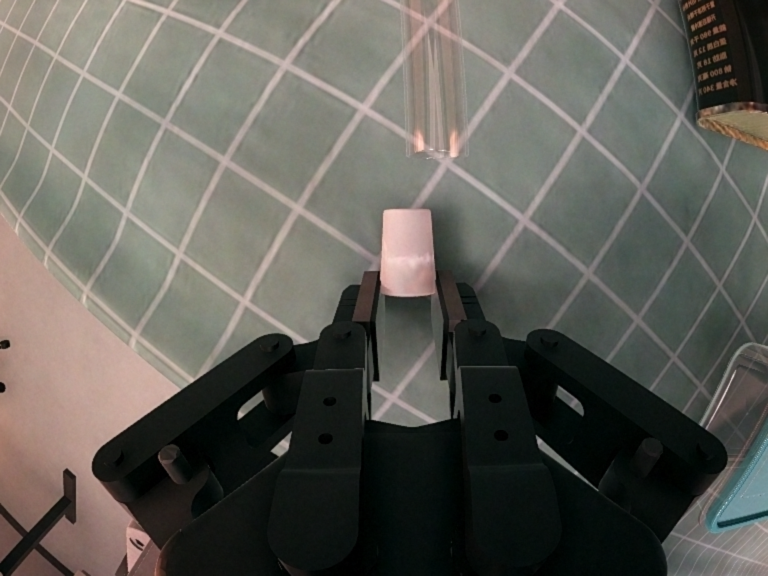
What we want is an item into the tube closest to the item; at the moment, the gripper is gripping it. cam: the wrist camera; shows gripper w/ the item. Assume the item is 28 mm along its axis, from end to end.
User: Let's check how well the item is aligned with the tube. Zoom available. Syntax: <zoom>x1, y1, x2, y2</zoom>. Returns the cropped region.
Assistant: <zoom>320, 130, 520, 330</zoom>
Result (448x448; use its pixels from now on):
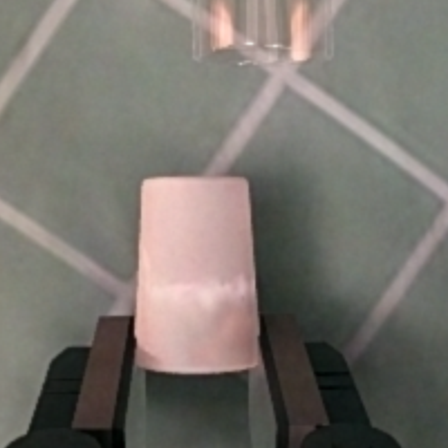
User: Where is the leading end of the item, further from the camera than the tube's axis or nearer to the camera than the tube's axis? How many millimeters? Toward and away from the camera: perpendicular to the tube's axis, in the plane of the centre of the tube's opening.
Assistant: Unclear from this view: somewhere between 3 mm further and 14 mm further. I'd look again from closer, or from another side.
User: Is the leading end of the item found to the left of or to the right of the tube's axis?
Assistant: Left
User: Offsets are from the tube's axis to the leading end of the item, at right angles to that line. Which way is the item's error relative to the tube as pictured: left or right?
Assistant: Left
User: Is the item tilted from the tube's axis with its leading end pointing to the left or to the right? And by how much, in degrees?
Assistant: 0°
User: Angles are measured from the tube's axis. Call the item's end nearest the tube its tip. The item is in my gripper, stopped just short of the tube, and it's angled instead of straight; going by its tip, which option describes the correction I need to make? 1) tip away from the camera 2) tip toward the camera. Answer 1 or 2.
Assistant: 2
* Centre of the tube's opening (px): (263, 58)
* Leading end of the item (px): (195, 178)
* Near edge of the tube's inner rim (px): (266, 49)
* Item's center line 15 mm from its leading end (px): (196, 277)
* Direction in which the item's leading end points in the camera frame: [-0.02, -0.99, -0.17]
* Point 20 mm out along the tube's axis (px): (266, 197)
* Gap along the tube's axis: 17 mm
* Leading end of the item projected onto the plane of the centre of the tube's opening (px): (192, 64)
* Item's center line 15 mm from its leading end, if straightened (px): (197, 276)
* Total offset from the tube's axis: 12 mm
